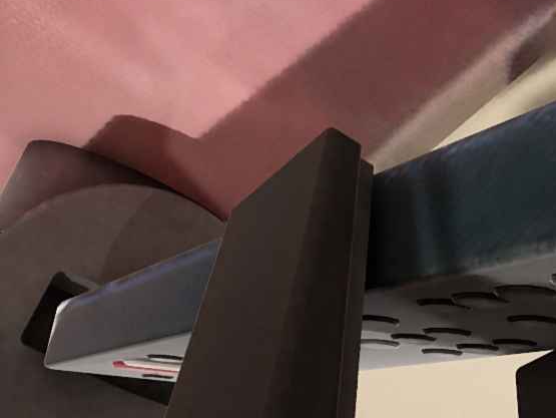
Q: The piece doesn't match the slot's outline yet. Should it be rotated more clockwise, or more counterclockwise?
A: It should be rotated more clockwise.
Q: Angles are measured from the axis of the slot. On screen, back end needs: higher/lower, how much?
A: Higher, 2°
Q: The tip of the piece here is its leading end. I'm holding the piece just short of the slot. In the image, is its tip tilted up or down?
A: Up
